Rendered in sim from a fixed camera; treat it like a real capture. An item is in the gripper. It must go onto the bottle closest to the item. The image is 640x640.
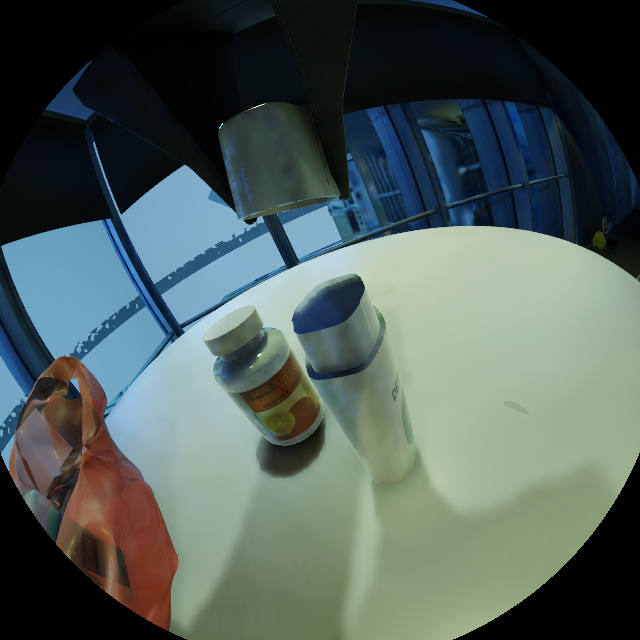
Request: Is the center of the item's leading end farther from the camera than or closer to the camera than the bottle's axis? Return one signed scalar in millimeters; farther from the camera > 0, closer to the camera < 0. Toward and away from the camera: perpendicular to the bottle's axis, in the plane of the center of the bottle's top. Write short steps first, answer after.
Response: Bottom at (295, 206), bottle at (329, 298)
Gap along the axis ≈ 32.0 mm
Pushed straight on, it lands at (332, 293)
Its miss has a component of 2.8 px farther from the camera
Scale that way ≈ 1.02 px/mm
Offset = 2.8 / 1.02 = 2.7 mm
Answer: +2.7
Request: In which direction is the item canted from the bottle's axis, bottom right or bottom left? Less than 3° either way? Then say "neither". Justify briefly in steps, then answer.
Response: Bottom at (295, 206)
20 mm back along its center line: (281, 149)
If it were straight, that would be at (271, 152)
The difference has a component of 10.6 px right
At about 3.2 px/mm, that's 10.6 / 3.2 = 3.3 mm
Its back end leans asin(3.3 / 20) = 9° that way, so its bottom points left
Answer: Left
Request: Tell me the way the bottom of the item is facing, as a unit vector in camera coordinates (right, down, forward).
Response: [0.22, 0.88, 0.42]
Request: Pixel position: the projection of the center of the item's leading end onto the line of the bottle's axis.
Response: (290, 208)
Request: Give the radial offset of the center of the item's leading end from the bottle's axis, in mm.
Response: 3.2 mm
